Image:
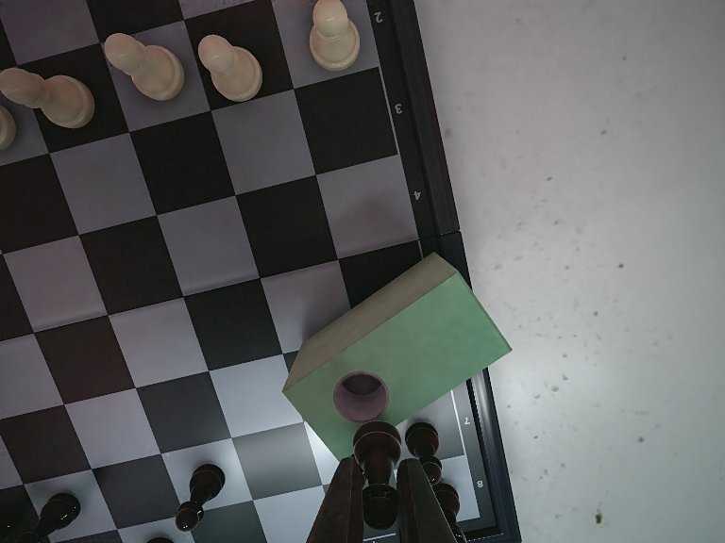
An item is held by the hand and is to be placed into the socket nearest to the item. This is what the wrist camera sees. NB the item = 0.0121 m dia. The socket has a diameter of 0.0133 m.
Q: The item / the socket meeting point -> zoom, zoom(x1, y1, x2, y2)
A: zoom(270, 333, 480, 543)
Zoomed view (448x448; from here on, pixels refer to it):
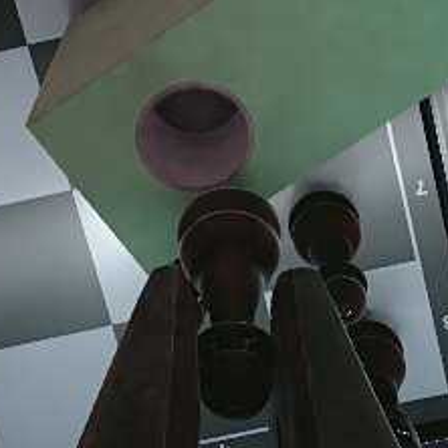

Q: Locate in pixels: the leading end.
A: [229, 225]

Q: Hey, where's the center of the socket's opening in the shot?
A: [195, 137]

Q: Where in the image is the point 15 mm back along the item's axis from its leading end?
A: [233, 338]

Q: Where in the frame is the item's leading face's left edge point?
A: [177, 225]

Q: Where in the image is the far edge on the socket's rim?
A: [196, 186]

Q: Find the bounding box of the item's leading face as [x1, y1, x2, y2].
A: [177, 185, 280, 263]

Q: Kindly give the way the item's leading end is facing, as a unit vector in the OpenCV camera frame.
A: [0.00, -0.39, 0.92]

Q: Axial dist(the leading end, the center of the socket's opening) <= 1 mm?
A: no

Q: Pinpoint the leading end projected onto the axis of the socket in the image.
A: [194, 160]

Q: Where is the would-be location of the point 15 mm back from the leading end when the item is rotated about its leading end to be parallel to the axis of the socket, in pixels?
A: [233, 312]

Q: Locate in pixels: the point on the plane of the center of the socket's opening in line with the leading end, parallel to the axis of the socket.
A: [227, 198]

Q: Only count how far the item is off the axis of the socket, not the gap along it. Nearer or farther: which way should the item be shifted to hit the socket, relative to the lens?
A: Nearer

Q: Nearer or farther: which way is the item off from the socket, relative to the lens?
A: Farther

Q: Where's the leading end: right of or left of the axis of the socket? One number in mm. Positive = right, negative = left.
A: 3.8

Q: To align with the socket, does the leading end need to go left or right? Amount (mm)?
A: 3.8 mm left

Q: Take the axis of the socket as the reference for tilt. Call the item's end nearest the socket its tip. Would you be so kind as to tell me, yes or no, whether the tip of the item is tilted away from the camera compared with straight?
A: No
